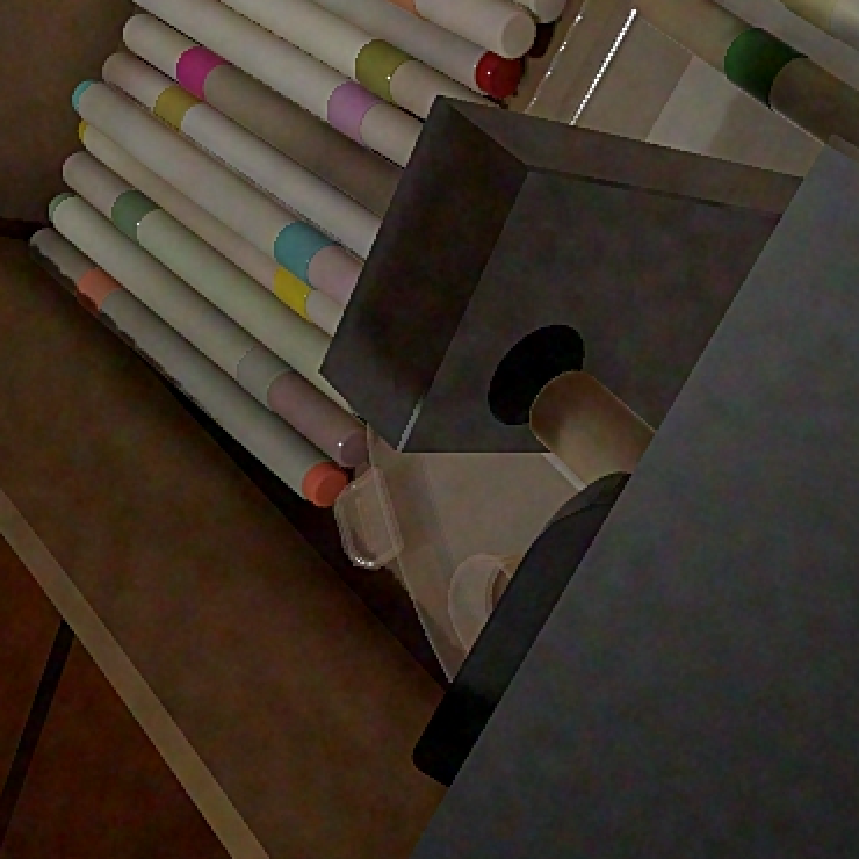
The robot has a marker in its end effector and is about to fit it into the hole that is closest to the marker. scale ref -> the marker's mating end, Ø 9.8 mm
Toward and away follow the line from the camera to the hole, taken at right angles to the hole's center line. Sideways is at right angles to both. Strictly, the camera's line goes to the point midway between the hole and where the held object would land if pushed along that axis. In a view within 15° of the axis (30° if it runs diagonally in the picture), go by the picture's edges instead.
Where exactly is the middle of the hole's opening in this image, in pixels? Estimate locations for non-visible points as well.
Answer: (537, 375)
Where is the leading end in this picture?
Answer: (559, 402)
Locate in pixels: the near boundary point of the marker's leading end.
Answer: (540, 385)
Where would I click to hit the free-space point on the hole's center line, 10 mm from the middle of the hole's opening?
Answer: (585, 418)
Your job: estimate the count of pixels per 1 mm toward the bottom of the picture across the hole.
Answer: 7.9
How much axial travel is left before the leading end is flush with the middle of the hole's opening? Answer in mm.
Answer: 12.5 mm
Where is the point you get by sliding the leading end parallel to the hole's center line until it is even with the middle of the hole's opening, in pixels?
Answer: (497, 346)
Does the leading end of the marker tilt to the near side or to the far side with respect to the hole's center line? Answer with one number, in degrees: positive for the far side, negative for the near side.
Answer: 2
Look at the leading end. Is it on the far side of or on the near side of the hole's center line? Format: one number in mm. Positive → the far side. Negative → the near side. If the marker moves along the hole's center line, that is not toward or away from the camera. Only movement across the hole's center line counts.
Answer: -9.7
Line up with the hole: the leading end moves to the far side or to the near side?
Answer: far side
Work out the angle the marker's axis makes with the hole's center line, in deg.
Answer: 2°
